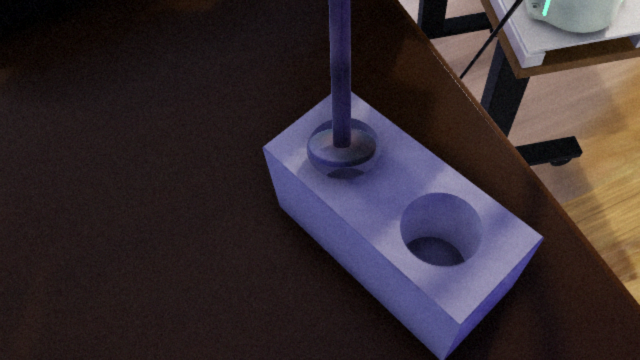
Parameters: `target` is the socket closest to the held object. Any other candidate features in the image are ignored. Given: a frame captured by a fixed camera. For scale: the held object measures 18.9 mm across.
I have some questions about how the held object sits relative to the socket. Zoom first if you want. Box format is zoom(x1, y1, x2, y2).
zoom(170, 0, 460, 290)
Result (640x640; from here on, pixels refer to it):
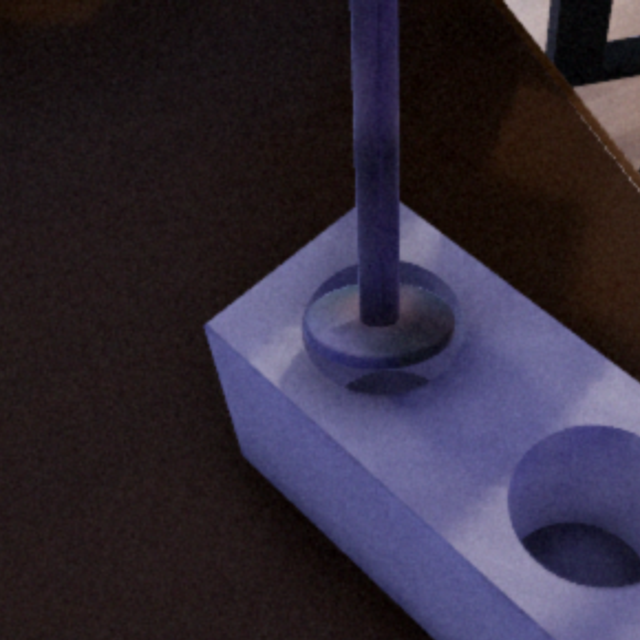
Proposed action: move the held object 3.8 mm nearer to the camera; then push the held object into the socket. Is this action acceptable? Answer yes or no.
No. That move goes the wrong way. Swing the held object's rear end 3° to the left and 25° nearer to the camera, pivoting on its leading end. Shift the held object 3.8 mm further from the camera. Then push it straight in.
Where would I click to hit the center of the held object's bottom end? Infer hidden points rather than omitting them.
(379,330)
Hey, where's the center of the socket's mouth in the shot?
(382,324)
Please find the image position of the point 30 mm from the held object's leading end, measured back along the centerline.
(376,100)
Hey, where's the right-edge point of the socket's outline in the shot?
(464,318)
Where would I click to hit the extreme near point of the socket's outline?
(387,394)
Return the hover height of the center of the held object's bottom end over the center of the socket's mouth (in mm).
4.4 mm
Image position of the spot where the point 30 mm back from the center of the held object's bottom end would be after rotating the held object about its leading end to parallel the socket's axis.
(367,170)
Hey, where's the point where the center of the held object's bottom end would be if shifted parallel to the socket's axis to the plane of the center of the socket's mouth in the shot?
(381,349)
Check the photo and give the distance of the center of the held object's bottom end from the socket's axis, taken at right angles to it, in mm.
3.9 mm
